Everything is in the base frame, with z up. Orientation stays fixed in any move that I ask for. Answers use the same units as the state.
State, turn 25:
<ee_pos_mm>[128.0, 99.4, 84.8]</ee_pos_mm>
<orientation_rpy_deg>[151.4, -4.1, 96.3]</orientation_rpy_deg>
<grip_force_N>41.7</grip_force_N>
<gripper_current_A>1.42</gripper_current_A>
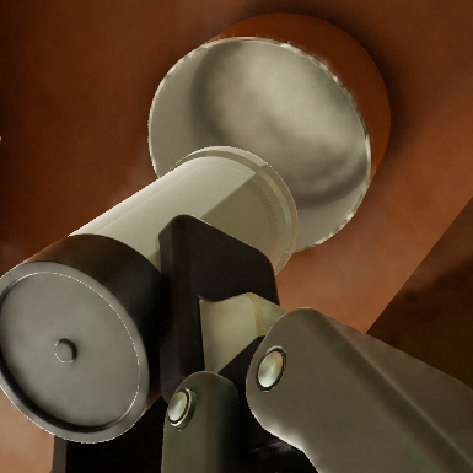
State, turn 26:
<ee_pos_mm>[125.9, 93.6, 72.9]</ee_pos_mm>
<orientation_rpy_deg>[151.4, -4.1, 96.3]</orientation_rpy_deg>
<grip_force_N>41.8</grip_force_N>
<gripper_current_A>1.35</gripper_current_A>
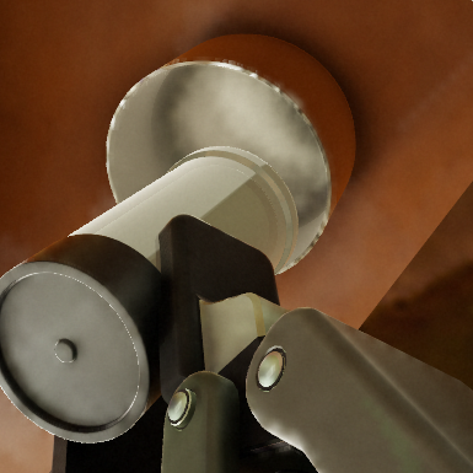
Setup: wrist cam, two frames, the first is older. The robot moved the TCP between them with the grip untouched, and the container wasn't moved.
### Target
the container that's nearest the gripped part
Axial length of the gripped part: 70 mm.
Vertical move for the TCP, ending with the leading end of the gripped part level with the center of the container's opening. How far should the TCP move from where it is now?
[0.0, 0.0, -2.6]
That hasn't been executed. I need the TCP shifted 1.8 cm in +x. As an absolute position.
[143.9, 93.6, 72.9]
